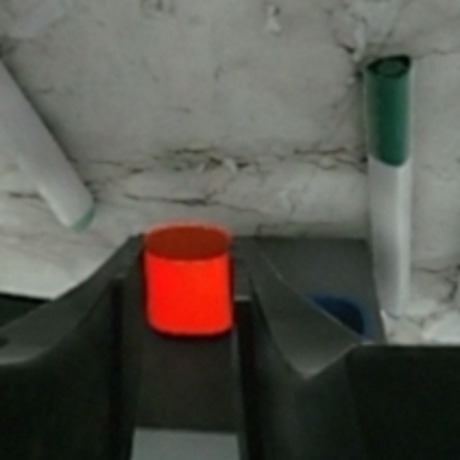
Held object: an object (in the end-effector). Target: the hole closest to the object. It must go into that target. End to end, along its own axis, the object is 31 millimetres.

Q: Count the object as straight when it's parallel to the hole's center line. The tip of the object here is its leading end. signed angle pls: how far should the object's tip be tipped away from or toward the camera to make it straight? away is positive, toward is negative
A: +7°
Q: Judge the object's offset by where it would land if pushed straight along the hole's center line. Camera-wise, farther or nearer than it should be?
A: Nearer
